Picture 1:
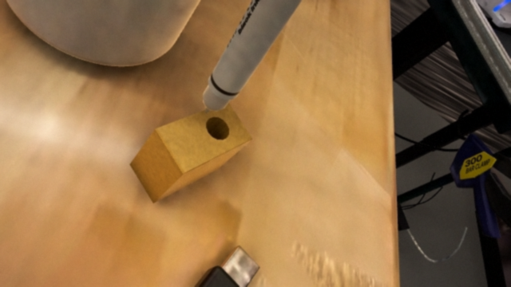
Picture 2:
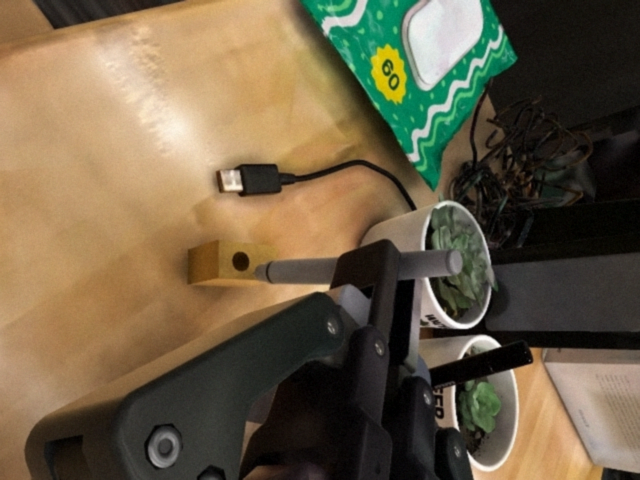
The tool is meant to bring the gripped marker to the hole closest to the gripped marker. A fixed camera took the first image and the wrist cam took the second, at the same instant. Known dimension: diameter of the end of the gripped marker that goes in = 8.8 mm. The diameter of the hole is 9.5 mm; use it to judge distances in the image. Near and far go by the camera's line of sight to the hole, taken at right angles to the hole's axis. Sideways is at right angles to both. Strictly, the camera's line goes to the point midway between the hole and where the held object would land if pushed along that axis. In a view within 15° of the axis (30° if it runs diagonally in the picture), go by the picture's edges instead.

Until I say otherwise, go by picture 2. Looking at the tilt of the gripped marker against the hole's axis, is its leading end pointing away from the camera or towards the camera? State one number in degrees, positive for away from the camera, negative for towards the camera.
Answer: -1
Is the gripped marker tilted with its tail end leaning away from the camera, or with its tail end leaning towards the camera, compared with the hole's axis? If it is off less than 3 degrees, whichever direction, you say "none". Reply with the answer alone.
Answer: none
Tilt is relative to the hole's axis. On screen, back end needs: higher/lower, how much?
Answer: Higher, 5°
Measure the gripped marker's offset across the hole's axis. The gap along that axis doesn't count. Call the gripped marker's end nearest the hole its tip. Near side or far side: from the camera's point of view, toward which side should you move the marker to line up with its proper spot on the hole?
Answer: Near side
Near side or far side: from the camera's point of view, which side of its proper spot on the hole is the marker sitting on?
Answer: Far side
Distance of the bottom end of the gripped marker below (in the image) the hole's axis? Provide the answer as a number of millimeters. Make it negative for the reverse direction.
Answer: 6.7
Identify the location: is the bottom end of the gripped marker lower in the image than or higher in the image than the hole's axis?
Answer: lower
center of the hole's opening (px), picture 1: (217, 128)
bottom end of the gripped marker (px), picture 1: (206, 112)
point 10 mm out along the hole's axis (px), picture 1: (231, 114)
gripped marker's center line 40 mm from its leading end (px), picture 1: (260, 29)
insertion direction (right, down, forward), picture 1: [-0.53, 0.44, 0.73]
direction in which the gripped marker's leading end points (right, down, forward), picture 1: [-0.46, 0.50, 0.74]
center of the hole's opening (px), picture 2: (240, 261)
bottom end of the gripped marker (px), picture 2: (252, 273)
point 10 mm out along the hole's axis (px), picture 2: (253, 258)
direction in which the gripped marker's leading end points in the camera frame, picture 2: [-0.69, 0.08, 0.71]
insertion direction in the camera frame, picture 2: [-0.67, 0.17, 0.72]
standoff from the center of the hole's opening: 4.1 mm
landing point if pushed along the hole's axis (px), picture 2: (247, 274)
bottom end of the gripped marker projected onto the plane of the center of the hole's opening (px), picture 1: (201, 117)
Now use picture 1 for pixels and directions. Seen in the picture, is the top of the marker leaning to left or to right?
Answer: left
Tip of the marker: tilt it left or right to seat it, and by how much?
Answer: Left by 5°
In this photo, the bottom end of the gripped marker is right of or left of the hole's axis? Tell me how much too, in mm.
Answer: left, 6.8 mm
